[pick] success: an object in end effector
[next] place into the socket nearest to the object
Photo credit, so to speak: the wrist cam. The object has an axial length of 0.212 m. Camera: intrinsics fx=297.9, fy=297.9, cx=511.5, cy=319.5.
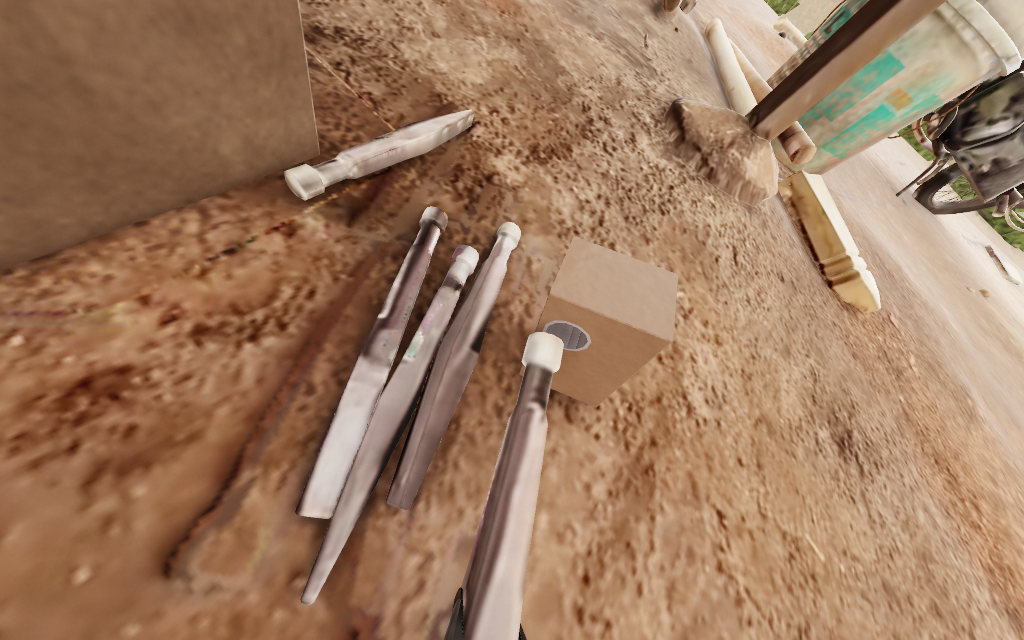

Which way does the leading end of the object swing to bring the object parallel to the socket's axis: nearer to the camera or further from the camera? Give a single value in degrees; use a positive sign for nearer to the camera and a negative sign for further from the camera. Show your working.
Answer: Leading end at (546, 339)
50 mm back along its center line: (526, 428)
If it were straight, that would be at (513, 422)
The difference has a component of 2.2 px further from the camera
At about 0.66 px/mm, that's 2.2 / 0.66 = 3.3 mm
Its back end leans asin(3.3 / 50) = 4° that way, so its leading end points nearer to the camera
Final answer: -4

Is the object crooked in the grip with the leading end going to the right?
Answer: No

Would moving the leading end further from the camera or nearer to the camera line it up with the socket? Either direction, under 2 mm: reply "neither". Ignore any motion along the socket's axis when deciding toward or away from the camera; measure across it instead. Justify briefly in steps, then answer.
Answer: Leading end at (546, 339), socket at (566, 336)
Gap along the axis ≈ 2.1 mm
Pushed straight in, it lands at (547, 336)
Its miss has a component of 6.5 px further from the camera
Scale that way ≈ 1.03 px/mm
Offset = 6.5 / 1.03 = 6.3 mm
Final answer: Nearer

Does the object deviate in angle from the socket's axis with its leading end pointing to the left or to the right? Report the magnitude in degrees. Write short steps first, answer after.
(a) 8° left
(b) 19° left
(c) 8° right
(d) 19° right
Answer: Leading end at (546, 339)
50 mm back along its center line: (526, 428)
If it were straight, that would be at (513, 422)
The difference has a component of 14.1 px to the right
At about 2.15 px/mm, that's 14.1 / 2.15 = 6.6 mm
Its back end leans asin(6.6 / 50) = 8° that way, so its leading end points to the left
Final answer: a

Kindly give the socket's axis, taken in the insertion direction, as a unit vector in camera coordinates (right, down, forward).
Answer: [0.37, -0.74, 0.56]

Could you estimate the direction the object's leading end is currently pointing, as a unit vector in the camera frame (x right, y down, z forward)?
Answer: [0.25, -0.82, 0.52]

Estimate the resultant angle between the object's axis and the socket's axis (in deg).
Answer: 8°
